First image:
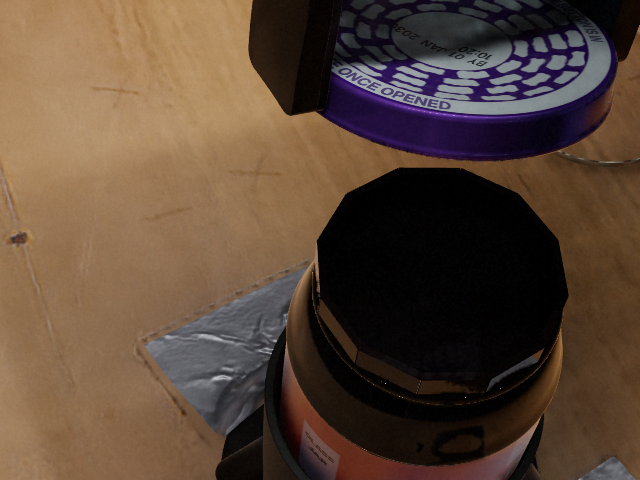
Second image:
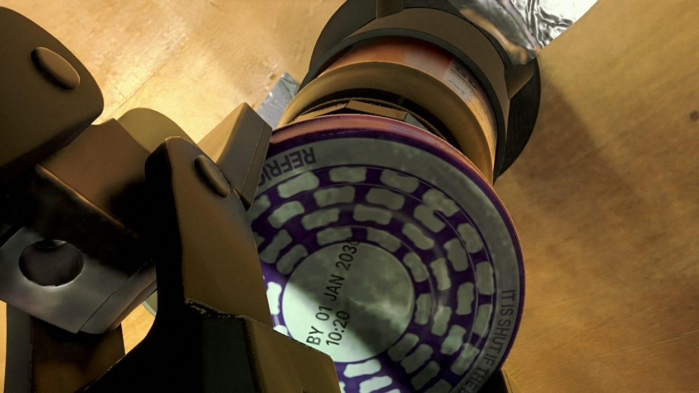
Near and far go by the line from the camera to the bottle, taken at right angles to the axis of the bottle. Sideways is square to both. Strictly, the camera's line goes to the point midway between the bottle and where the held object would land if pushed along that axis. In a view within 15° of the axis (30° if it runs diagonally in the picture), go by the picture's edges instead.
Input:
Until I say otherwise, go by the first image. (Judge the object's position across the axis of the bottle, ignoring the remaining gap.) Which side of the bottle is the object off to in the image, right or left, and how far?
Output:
Left, 10.1 mm
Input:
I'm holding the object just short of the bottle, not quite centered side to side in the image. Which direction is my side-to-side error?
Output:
Leftward.
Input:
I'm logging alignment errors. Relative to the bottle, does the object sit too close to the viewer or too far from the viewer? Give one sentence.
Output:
It sits too far from the viewer.
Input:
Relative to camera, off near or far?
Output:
Far
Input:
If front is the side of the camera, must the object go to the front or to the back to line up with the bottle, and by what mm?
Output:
To the front, 10.4 mm.
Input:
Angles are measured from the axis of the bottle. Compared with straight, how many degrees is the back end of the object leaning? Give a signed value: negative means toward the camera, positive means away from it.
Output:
+20°
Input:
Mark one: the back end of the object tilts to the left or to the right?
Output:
left
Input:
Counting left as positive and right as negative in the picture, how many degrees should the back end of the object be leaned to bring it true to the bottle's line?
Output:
-4°
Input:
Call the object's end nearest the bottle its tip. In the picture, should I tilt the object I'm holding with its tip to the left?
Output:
Yes
